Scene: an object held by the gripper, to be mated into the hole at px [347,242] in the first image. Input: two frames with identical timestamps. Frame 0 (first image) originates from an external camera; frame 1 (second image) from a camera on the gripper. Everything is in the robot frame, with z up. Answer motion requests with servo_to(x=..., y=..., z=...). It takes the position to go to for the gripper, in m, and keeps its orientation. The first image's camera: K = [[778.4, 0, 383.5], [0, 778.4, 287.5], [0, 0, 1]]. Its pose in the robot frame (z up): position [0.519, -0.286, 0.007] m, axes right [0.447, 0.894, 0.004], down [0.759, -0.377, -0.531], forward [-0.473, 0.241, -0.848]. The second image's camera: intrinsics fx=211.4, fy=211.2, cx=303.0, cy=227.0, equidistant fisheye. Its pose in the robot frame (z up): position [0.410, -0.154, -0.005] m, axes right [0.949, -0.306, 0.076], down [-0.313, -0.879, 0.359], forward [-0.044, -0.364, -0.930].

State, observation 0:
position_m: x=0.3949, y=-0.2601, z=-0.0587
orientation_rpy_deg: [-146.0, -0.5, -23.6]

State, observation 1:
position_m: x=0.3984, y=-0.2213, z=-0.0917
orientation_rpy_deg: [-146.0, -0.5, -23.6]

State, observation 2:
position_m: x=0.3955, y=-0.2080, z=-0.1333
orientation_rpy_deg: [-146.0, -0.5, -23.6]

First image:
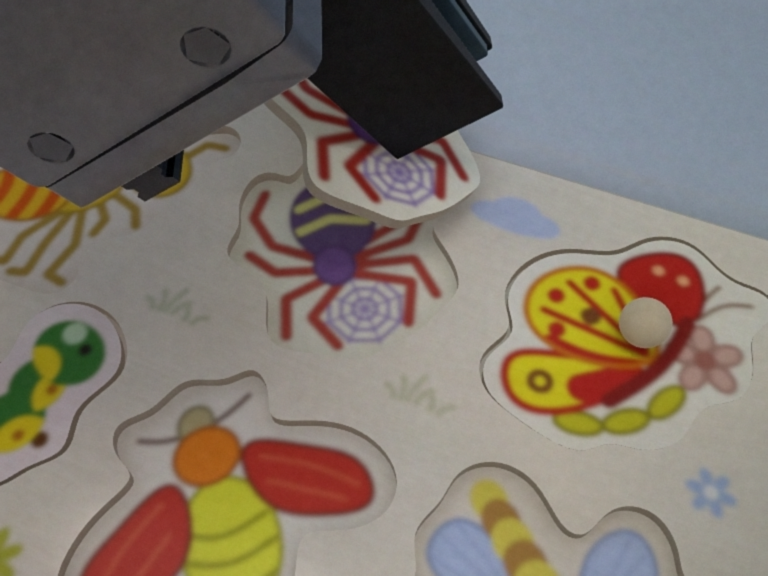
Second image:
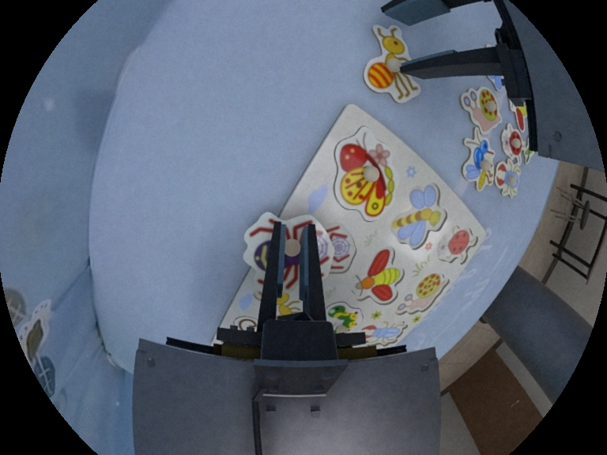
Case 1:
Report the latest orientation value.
[-146.0, -0.5, -23.6]

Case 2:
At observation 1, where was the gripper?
x=0.3984, y=-0.2213, z=-0.0917

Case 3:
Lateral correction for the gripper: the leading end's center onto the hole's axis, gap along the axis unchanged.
servo_to(x=0.4157, y=-0.2260, z=-0.1333)
